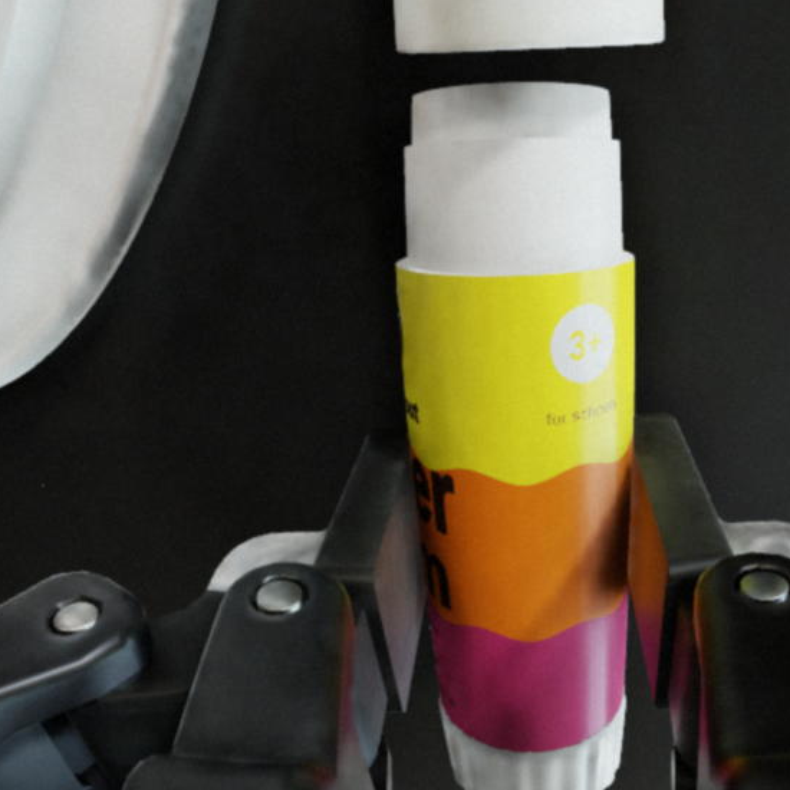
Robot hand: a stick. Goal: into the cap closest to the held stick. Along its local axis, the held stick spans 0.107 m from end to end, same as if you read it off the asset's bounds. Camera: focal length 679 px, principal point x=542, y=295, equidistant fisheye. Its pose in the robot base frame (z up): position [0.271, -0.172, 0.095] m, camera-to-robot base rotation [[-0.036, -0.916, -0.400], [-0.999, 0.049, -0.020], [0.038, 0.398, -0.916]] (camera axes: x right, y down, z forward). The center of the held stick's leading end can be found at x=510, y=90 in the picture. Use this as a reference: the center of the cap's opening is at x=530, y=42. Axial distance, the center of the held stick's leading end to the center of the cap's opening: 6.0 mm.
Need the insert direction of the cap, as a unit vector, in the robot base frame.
[1.00, 0.00, 0.00]

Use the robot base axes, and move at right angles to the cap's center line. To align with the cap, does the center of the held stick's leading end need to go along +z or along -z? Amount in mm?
Unclear from this view: somewhere between 9.0 mm -z and 7.0 mm +z. A closer look or another angle would help.

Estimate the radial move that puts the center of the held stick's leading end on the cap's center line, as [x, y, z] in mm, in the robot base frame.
[0.0, -2.6, 4.0]

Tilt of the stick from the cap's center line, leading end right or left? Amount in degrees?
right, 1°

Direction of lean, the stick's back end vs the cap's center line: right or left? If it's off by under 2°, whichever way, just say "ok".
ok

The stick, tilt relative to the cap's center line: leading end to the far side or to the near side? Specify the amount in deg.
far side, 13°

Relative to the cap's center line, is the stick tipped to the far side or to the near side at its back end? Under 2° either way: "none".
near side

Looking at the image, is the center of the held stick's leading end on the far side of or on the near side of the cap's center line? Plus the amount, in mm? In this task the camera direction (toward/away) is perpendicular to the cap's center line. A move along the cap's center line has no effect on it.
Can't tell exactly from this view: somewhere between 7.0 mm to the near side and 9.0 mm to the far side. I'd look again from closer, or from another side.

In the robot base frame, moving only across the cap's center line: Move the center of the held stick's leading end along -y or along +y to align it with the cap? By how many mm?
-y, 2.6 mm

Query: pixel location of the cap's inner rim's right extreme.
x=652, y=40

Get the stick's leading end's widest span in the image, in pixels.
196 px

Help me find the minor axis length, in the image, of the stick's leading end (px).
23 px

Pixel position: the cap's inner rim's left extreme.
x=407, y=50

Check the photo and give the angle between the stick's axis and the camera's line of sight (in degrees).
83°

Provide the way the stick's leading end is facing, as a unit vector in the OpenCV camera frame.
[-0.02, -0.98, -0.19]

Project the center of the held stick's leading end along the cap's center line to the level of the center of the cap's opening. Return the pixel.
x=508, y=42
